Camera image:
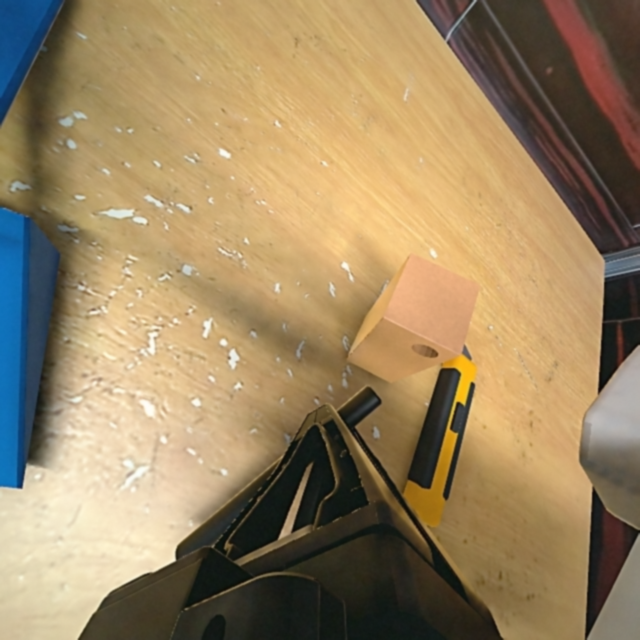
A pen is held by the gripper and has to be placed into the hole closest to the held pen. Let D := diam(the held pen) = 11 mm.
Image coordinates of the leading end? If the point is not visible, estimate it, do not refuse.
[375, 393]
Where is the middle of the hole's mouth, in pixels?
[424, 351]
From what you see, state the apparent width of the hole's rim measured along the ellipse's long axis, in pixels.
28 px
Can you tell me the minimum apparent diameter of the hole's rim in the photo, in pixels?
11 px
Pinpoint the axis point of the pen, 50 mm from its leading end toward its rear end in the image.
[295, 460]
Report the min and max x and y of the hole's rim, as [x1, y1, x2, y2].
[411, 344, 438, 357]
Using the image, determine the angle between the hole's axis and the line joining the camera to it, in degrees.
65.0°
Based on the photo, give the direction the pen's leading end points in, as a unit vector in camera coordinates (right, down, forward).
[0.77, -0.64, 0.03]
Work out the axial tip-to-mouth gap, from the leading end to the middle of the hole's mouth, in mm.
28.5 mm
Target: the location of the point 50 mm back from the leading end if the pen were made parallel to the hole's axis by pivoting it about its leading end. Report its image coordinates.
[331, 505]
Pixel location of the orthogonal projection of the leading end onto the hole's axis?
[406, 404]
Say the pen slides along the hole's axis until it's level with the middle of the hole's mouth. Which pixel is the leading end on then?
[395, 343]
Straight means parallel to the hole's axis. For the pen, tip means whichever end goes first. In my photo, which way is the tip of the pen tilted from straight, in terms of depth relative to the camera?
Toward the camera
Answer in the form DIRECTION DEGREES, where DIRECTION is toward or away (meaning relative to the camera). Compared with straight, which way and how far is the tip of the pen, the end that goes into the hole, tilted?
toward 10.7
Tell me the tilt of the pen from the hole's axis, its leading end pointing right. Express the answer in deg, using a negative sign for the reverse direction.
27.6
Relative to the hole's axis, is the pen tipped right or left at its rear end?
left
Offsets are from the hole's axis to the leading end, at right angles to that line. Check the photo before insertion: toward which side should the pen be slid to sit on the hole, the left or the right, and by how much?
The right, 14.5 mm
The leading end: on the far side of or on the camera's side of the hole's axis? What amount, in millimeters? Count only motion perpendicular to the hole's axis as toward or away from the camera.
far side, 3.2 mm
